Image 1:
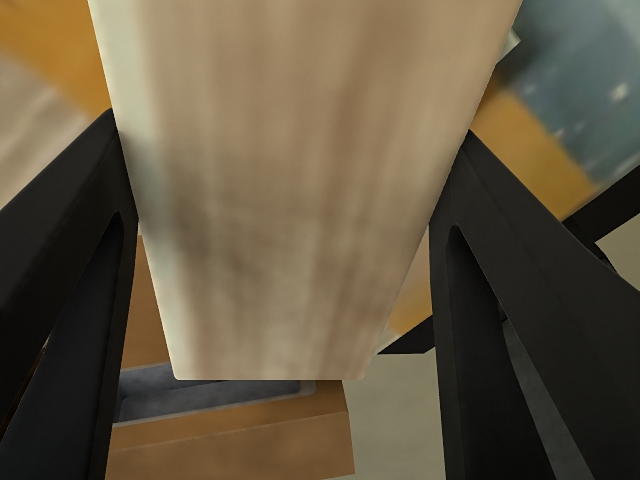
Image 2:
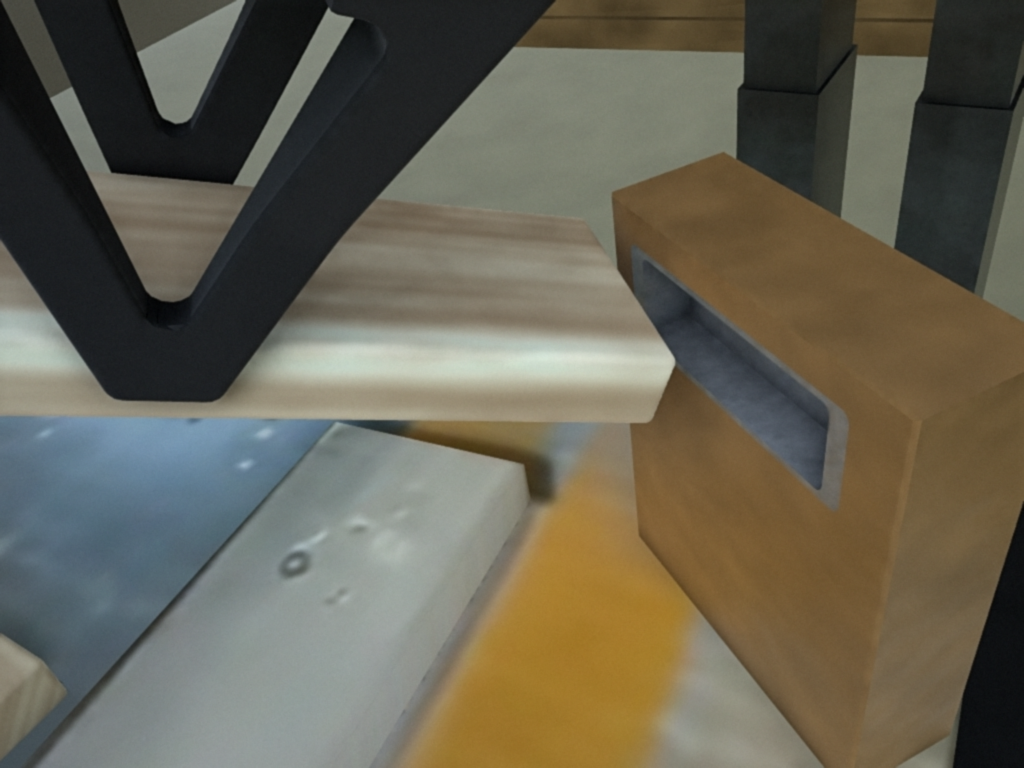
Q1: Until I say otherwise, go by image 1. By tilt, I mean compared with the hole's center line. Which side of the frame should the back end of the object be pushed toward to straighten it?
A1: Left

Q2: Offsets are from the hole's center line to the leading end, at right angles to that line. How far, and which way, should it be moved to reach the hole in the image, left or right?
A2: 19 mm left

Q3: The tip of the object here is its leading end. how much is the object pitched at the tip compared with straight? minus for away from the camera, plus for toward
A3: -23°

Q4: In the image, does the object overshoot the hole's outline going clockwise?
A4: Yes.

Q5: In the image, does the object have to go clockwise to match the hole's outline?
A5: No.

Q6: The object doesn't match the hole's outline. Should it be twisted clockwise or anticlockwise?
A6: anticlockwise

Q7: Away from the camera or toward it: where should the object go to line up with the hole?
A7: Away from it

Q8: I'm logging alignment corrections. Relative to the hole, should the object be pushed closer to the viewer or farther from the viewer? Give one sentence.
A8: It should be pushed farther from the viewer.
